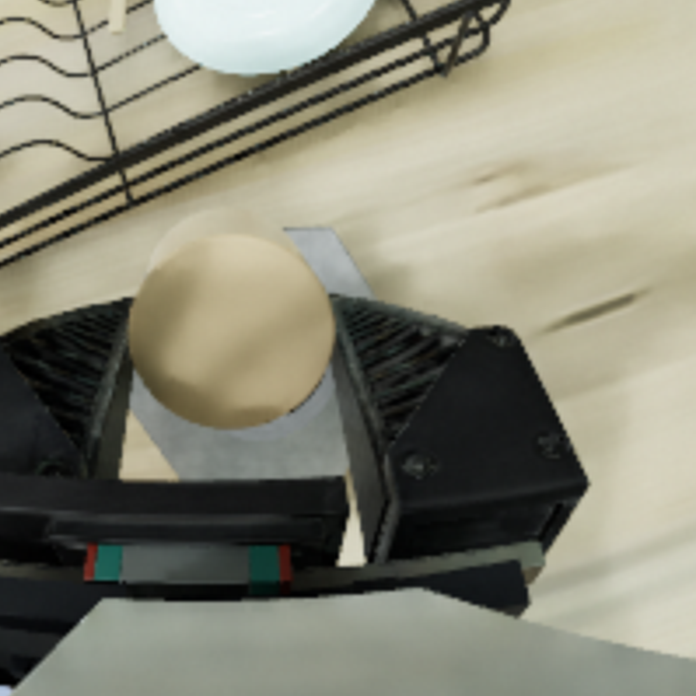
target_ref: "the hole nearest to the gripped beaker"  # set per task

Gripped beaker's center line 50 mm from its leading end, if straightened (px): (229, 304)
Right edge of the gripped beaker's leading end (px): (306, 286)
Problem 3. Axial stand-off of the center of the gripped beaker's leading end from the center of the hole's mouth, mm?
Unclear from nearly end-on: about 0 to 21 mm. A look from the side would help.
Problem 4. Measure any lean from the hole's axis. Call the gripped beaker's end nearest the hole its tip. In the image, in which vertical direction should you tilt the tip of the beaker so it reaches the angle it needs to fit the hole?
Down
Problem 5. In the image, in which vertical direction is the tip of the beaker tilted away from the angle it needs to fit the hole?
Up
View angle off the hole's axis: 13°
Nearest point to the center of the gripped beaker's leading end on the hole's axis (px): (262, 374)
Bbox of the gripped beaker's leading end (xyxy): [146, 207, 306, 361]
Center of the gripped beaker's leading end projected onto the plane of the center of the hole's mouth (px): (225, 283)
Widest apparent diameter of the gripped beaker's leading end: 160 px
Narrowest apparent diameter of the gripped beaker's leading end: 153 px
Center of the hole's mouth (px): (260, 366)
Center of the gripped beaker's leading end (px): (226, 286)
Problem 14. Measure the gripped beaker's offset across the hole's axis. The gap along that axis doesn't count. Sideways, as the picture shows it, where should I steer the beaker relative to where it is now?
Further right
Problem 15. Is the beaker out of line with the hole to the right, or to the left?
left
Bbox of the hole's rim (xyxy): [181, 288, 338, 440]
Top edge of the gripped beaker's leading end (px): (226, 207)
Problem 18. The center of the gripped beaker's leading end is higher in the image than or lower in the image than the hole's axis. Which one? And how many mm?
Higher, 33 mm
